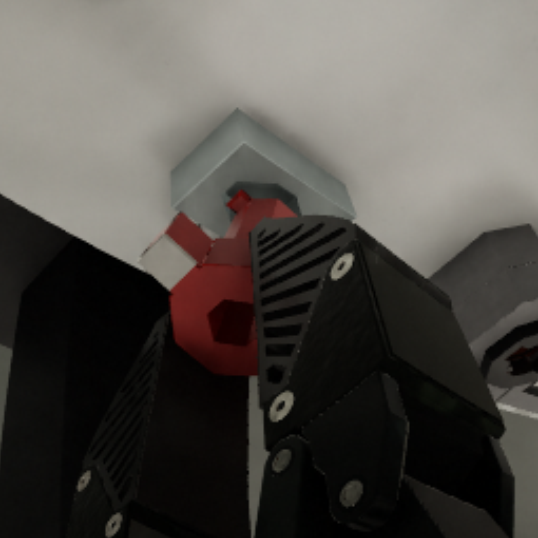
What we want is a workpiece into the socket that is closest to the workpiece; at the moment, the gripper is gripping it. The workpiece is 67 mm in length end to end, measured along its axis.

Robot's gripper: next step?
Swing the workpiece's back end 11° right and 25° farther from the camera, pivoting on its leading end. Shift the workpiece 3.5 mm farther from the camera. Then guide it straight in.
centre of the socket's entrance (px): [263, 210]
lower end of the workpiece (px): [267, 224]
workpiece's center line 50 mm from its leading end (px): [245, 291]
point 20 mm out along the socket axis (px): [272, 251]
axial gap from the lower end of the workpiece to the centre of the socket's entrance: 10.9 mm
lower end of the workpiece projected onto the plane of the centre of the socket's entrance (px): [262, 202]
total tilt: 27°
